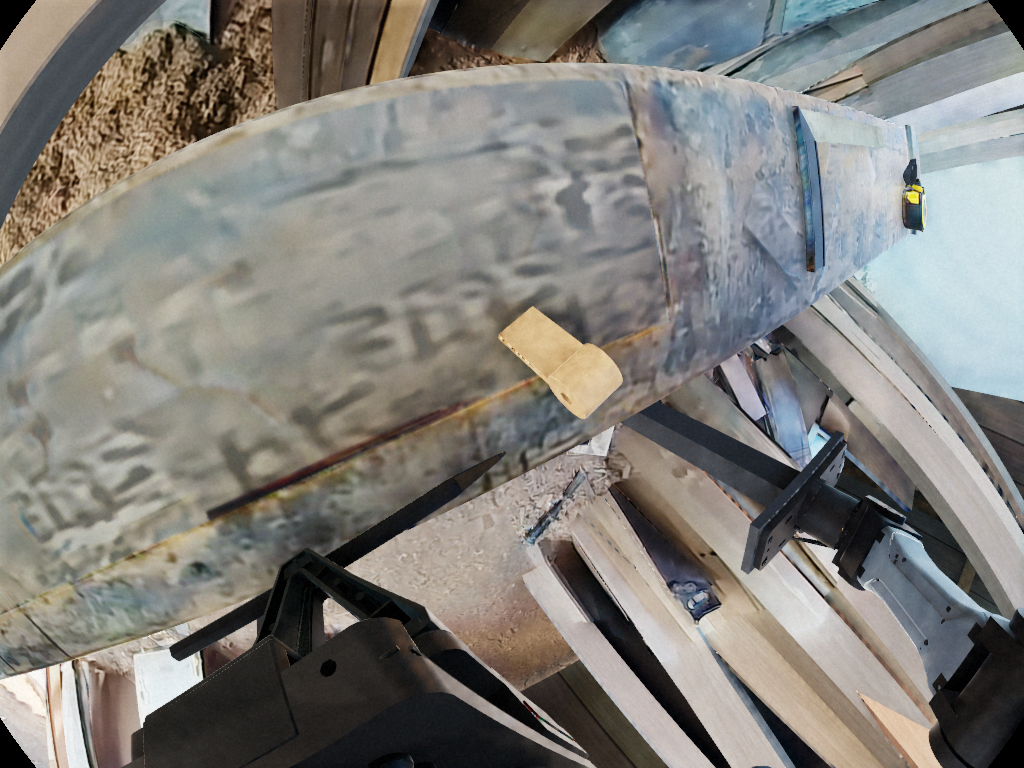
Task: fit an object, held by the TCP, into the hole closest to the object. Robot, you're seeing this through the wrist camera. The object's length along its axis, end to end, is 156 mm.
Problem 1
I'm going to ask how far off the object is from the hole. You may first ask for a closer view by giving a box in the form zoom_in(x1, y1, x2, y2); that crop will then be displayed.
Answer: zoom_in(420, 330, 610, 520)
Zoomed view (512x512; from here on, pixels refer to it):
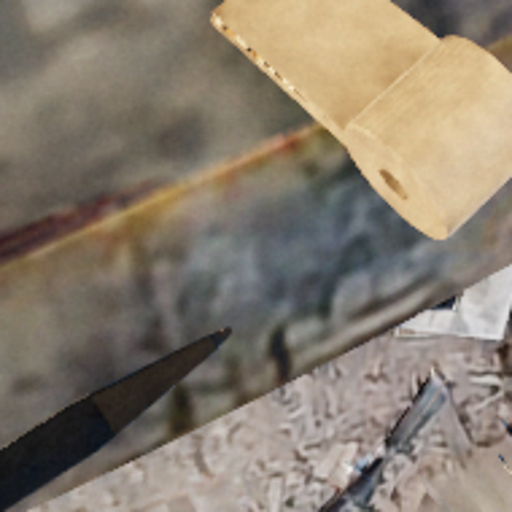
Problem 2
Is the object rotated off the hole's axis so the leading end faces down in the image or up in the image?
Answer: down
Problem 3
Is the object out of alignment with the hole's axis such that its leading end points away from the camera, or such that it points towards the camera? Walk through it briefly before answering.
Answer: If it were straight, the object would be seen about 87° from end-on
It's seen about 79° from end-on
Its tail end leans 87 - 79 = 8° towards the camera, so its leading end points away from the camera
Final answer: away
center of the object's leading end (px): (230, 329)
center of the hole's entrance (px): (393, 184)
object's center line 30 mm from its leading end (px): (36, 457)
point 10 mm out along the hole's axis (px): (339, 234)
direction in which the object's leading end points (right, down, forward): [0.81, -0.51, 0.29]
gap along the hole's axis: 29.1 mm
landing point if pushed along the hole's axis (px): (392, 182)
